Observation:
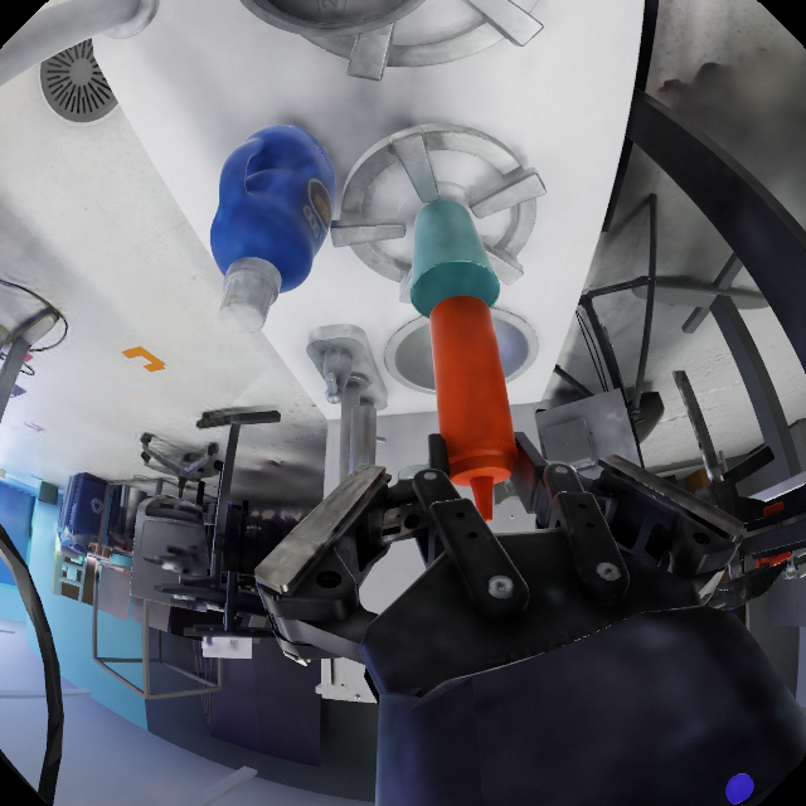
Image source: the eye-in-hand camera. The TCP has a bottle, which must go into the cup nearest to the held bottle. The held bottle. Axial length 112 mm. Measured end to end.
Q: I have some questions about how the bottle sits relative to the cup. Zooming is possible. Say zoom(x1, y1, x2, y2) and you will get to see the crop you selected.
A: zoom(220, 180, 580, 540)
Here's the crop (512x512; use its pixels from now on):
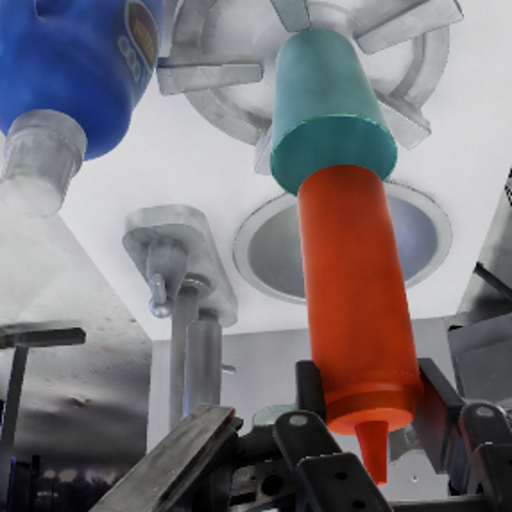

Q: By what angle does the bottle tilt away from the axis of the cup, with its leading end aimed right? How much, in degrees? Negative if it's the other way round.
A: 0

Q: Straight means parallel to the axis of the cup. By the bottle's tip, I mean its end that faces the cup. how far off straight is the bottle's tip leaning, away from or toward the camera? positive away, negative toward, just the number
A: +2°

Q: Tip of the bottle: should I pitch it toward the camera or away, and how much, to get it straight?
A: Toward, 2°

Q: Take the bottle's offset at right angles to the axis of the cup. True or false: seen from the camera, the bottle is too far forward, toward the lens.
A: False

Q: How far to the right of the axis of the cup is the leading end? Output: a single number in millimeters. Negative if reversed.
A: 0.7
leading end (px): [340, 194]
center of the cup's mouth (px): [334, 161]
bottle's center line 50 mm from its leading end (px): [356, 303]
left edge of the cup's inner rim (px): [273, 171]
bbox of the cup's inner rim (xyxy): [272, 116, 395, 200]
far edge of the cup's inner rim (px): [340, 200]
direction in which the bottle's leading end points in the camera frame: [-0.02, -0.87, 0.49]
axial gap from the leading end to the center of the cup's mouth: 3.8 mm
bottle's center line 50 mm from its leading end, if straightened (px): [356, 306]
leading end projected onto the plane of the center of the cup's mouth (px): [339, 186]
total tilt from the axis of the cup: 2 degrees
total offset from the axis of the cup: 14.9 mm
